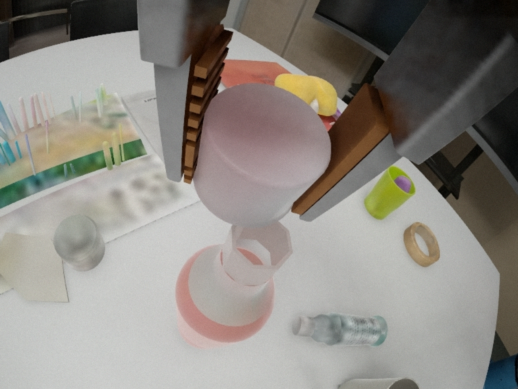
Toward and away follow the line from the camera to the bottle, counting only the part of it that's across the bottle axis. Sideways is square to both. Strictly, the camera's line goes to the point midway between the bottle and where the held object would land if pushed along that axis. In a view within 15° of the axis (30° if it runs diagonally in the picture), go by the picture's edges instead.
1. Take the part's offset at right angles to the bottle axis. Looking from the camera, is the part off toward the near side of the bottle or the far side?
Far side
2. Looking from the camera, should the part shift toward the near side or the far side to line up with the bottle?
Near side
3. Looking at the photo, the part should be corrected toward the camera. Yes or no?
Yes
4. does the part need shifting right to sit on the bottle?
yes
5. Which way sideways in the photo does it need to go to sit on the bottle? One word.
right
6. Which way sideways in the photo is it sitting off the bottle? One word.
left
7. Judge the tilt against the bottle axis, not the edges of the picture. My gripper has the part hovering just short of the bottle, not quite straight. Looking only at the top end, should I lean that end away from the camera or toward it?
Away from the camera.
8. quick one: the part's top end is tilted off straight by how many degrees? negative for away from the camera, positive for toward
+12.4°
